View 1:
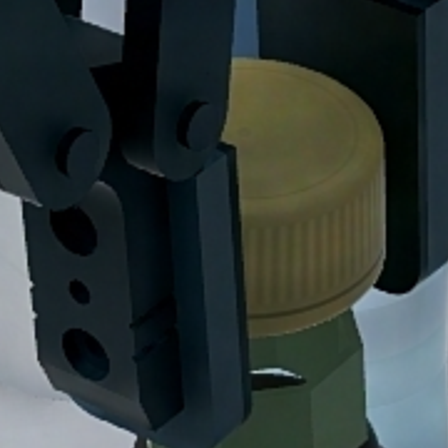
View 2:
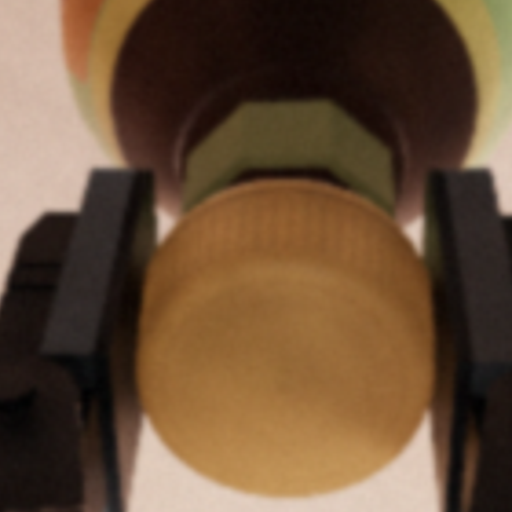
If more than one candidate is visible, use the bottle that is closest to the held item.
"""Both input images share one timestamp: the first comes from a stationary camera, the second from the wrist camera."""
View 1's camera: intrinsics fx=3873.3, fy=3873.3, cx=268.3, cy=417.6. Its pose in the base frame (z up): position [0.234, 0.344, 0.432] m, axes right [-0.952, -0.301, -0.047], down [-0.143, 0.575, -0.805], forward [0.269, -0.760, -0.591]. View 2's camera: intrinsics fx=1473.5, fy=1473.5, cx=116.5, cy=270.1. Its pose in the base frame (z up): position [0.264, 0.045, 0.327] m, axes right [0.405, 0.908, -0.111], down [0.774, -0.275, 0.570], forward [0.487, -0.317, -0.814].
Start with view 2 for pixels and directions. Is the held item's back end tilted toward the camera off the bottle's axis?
Yes

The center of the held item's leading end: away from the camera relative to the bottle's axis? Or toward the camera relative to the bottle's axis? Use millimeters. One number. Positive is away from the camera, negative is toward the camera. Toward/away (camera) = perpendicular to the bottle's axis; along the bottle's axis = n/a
0.3

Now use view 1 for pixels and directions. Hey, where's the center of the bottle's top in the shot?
(248, 334)

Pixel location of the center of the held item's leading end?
(241, 253)

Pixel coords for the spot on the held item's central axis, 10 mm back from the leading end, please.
(242, 180)

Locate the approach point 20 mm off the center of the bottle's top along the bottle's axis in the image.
(239, 184)

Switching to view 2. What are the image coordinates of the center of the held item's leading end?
(286, 303)

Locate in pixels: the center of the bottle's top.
(287, 246)

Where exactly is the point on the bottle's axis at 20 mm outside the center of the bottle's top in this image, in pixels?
(284, 352)

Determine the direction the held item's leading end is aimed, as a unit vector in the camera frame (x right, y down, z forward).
[0.12, -0.50, 0.86]

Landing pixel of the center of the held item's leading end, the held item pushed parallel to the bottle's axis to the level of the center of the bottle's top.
(287, 249)

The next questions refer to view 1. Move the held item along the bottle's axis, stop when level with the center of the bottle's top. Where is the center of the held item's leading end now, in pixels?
(246, 333)

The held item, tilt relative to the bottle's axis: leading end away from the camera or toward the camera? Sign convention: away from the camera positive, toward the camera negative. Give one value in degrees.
3

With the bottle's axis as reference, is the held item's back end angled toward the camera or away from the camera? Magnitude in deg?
3 deg toward
